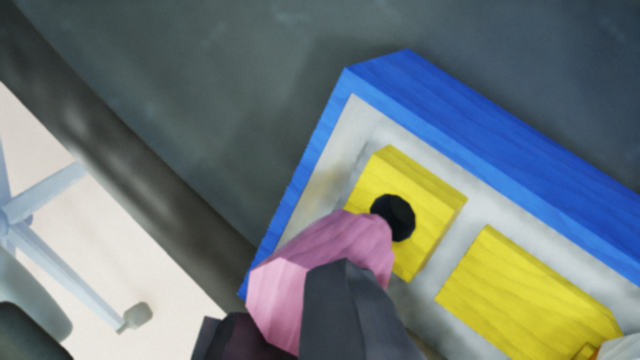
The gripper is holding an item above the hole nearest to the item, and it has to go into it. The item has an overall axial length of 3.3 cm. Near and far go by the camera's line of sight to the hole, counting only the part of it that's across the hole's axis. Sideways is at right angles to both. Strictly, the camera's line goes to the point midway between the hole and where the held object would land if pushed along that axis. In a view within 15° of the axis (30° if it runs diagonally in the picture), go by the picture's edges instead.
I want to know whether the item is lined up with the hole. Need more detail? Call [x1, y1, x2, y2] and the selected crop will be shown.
[310, 150, 470, 310]
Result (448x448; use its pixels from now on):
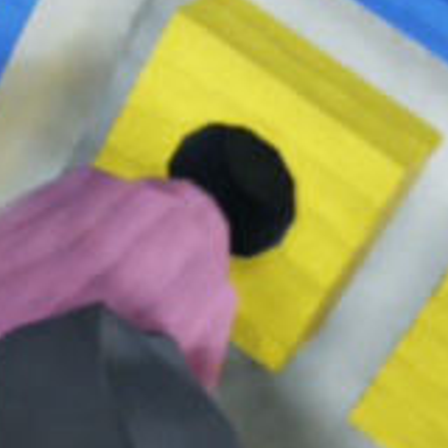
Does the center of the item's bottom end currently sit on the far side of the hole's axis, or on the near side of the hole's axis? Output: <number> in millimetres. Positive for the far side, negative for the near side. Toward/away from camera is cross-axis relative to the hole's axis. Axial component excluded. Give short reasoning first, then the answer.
Leading end at (179, 228), hole at (225, 194)
Gap along the axis ≈ 16.1 mm
Pushed straight in, it lands at (269, 158)
Its miss has a component of 57.5 px to the near side
Scale that way ≈ 10.9 px/mm
Offset = 57.5 / 10.9 = 5.3 mm
Final answer: -5.3
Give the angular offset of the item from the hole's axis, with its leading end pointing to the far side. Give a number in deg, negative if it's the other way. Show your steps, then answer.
Leading end at (179, 228)
10 mm back along its center line: (119, 284)
If it were straight, that would be at (114, 278)
The difference has a component of 0.1 px to the near side
At about 12.1 px/mm, that's 0.1 / 12.1 = 0.0 mm
Its back end leans asin(0.0 / 10) = 0° that way
Final answer: 0
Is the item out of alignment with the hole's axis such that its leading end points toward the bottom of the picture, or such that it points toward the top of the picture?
Up
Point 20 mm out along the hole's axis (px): (107, 286)
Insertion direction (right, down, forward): [0.50, -0.28, 0.82]
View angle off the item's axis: 34°
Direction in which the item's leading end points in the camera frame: [0.47, -0.32, 0.82]
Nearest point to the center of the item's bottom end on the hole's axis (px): (132, 266)
